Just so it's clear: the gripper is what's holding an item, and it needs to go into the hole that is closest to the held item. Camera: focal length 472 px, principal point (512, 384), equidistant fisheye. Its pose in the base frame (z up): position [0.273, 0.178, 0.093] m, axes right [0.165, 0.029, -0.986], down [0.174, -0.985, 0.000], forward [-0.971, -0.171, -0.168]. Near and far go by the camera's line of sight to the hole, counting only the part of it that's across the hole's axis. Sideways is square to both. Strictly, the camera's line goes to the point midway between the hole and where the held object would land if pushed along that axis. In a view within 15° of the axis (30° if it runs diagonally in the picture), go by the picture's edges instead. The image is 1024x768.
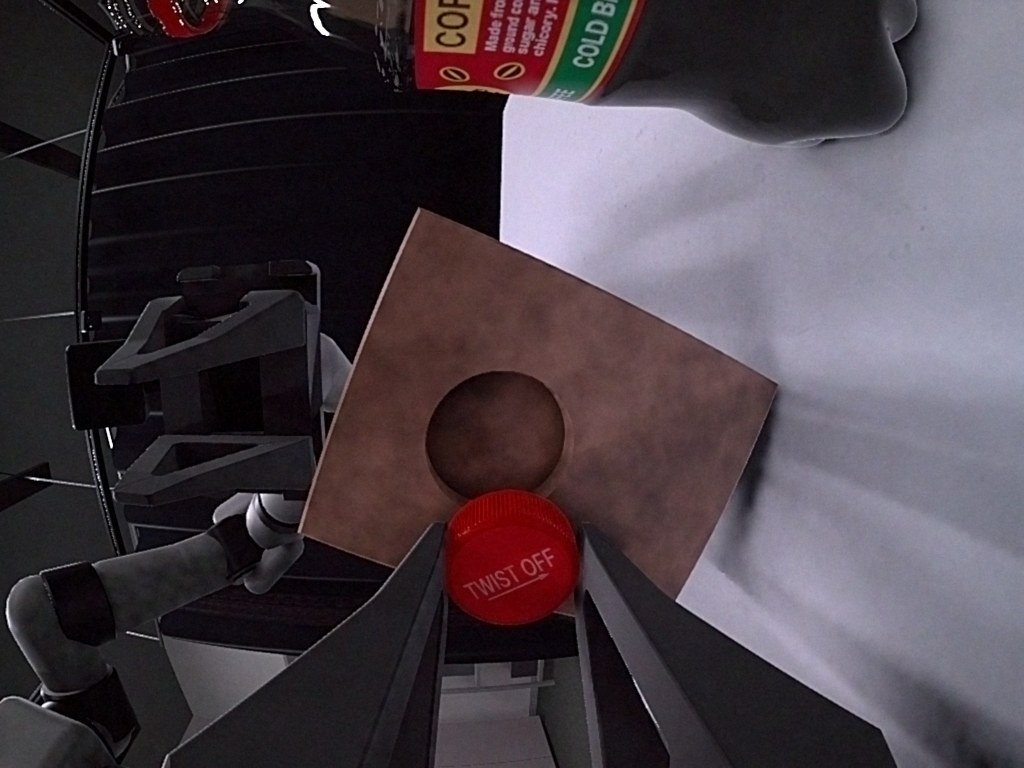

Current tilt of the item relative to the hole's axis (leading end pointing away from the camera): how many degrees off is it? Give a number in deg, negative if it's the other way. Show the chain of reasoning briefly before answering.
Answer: Leading end at (509, 546)
10 mm back along its center line: (510, 570)
If it were straight, that would be at (516, 568)
The difference has a component of 0.5 px further from the camera
At about 3.91 px/mm, that's 0.5 / 3.91 = 0.1 mm
Its tail end leans asin(0.1 / 10) = 1° that way, so its leading end points nearer to the camera
=> -1
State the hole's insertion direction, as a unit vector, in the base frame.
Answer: [-1.00, -0.03, 0.00]
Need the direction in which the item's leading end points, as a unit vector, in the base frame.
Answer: [-0.99, 0.03, -0.13]
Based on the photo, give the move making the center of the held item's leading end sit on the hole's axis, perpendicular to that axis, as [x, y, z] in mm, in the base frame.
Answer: [-0.7, 23.2, 1.6]
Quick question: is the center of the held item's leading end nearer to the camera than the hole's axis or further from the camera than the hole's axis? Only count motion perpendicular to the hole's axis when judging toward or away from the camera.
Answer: Further
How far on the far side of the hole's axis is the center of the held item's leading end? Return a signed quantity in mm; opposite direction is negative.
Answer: +22.1
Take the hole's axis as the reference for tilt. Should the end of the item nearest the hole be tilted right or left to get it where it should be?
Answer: left
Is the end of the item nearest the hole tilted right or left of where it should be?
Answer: right
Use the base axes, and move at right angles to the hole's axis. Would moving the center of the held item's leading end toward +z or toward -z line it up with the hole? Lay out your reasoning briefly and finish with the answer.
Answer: Move to the right ≈ 7.1 mm, along [-0.01, 0.37, -0.93]
Move further from the camera ≈ -22.1 mm, along [0.03, -0.93, -0.37]
z: 7.1 × -0.93 + -22.1 × -0.37 = 1.6 mm
=> +z
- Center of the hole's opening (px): (501, 446)
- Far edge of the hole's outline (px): (526, 509)
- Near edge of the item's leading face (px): (485, 493)
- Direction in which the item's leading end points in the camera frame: [-0.04, -0.21, 0.98]
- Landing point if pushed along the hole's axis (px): (506, 537)
